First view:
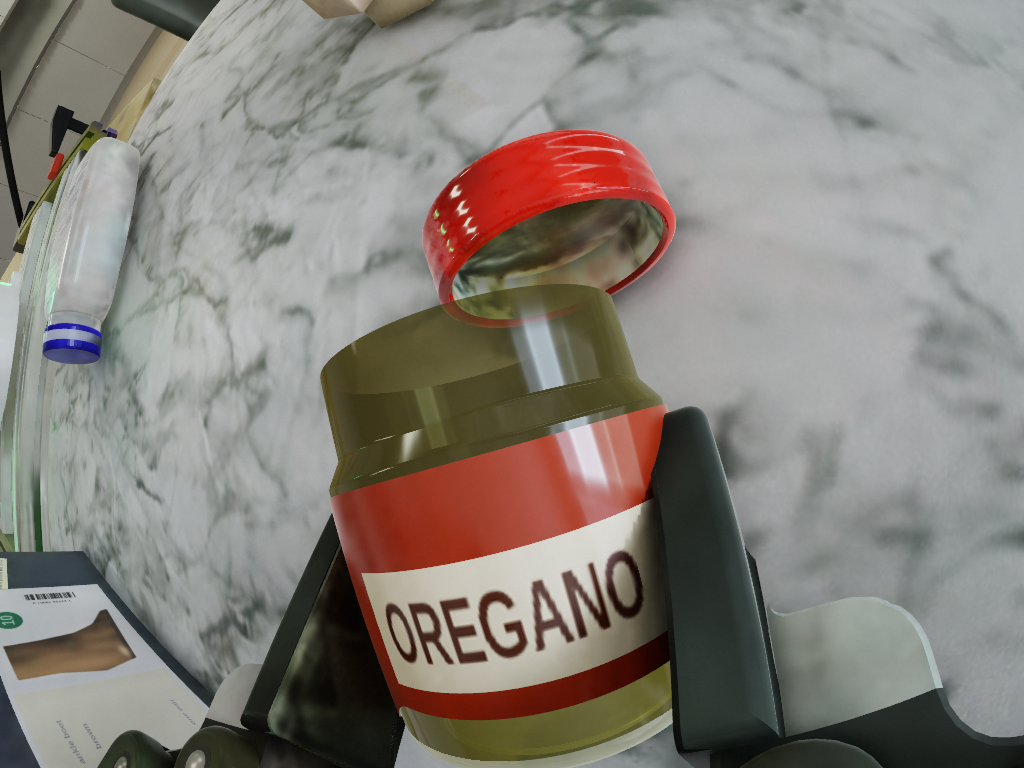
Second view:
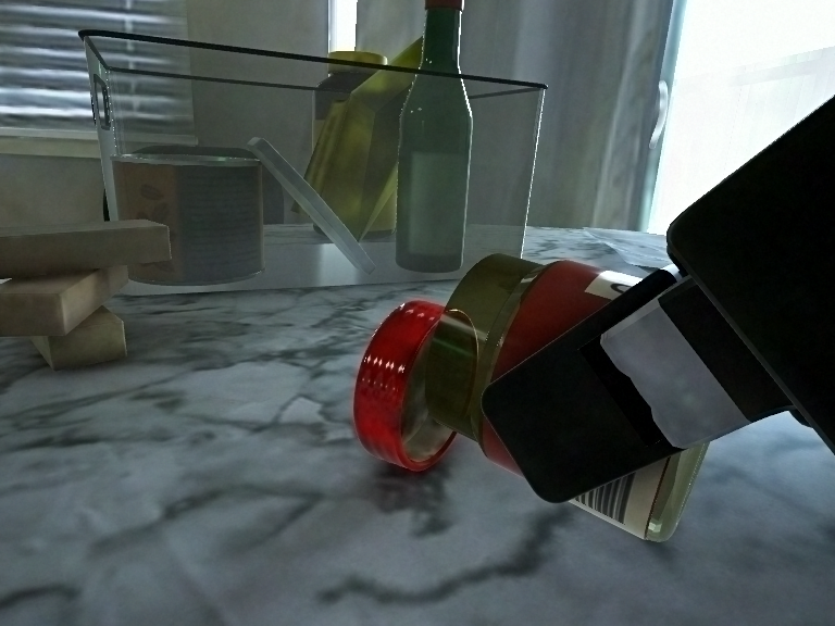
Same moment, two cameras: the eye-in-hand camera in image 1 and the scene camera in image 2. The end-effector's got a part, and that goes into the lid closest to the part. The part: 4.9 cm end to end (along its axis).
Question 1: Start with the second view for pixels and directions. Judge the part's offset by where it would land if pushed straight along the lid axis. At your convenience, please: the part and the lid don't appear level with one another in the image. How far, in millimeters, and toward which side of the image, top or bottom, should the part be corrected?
Toward the bottom, 14 mm
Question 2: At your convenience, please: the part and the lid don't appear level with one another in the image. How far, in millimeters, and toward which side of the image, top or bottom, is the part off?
Toward the top, 14 mm
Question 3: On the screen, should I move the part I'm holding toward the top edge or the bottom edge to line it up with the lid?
bottom
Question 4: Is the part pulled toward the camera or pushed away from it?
pulled
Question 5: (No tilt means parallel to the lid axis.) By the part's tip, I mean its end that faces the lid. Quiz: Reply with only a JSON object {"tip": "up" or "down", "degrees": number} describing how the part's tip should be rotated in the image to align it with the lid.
{"tip": "down", "degrees": 6}
